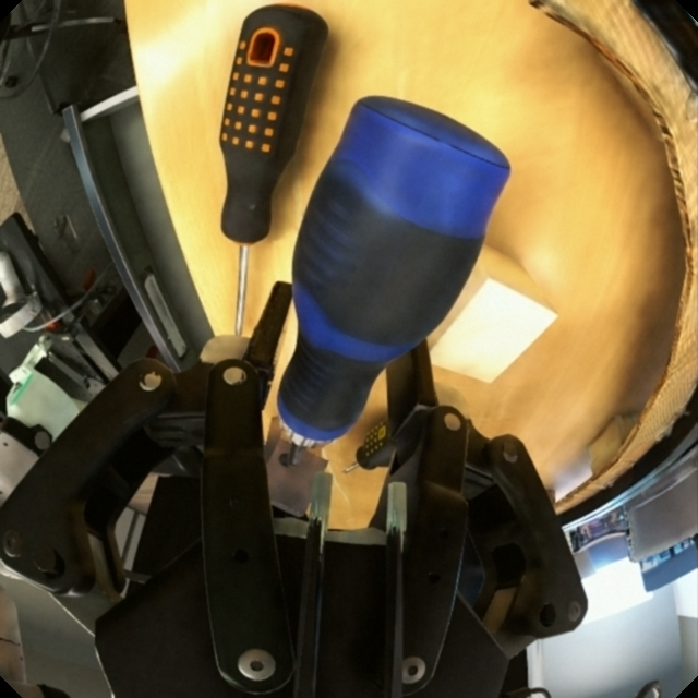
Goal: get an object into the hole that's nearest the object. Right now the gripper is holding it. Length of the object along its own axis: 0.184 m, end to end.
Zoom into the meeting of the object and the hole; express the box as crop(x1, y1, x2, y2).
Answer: crop(240, 400, 350, 510)
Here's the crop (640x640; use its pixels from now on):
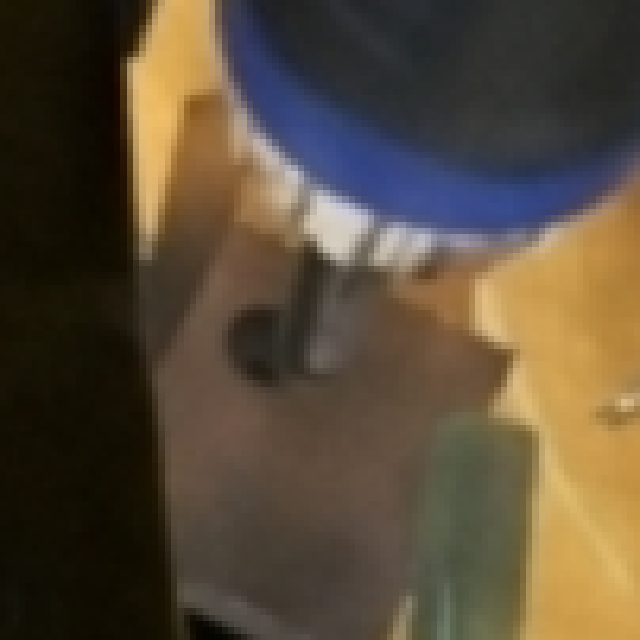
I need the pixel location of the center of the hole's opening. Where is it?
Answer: x=265, y=345
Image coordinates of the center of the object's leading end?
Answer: x=314, y=346
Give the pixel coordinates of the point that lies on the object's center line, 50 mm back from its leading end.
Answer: x=399, y=156
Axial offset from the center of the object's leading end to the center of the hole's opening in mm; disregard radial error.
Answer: Can't tell exactly from nearly end-on: about 8 to 31 mm. A look from the side would settle it.
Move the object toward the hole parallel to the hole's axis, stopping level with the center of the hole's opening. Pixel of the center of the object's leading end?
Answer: x=300, y=378
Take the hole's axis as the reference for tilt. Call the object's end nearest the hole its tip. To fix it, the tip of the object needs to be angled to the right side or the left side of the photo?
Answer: It needs to be angled to the right side.
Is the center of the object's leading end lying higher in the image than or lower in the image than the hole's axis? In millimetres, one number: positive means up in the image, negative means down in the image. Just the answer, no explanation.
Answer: -3
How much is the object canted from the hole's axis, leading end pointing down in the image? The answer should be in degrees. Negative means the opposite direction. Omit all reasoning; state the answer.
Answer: 7
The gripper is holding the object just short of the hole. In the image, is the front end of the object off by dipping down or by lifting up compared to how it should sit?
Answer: down
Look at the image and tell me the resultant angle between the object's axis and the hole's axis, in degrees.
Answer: 7 degrees
